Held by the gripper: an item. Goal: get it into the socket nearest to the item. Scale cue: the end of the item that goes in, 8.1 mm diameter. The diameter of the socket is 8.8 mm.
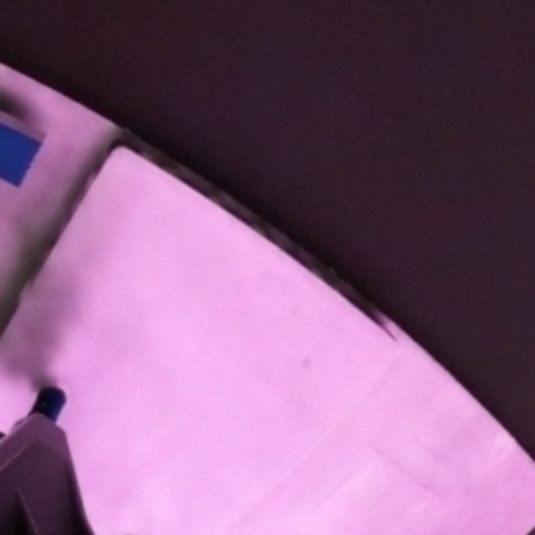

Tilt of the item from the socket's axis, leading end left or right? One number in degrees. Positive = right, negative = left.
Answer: +10
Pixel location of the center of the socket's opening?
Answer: [51, 398]
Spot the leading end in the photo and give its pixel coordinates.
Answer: [51, 399]
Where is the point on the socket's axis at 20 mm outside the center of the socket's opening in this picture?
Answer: [45, 439]
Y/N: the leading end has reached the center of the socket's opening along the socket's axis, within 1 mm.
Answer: Yes
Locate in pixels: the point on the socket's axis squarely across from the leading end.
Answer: [51, 400]
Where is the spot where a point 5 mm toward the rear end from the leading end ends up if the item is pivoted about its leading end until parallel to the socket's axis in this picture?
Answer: [49, 409]
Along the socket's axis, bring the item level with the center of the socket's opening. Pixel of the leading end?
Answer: [51, 398]
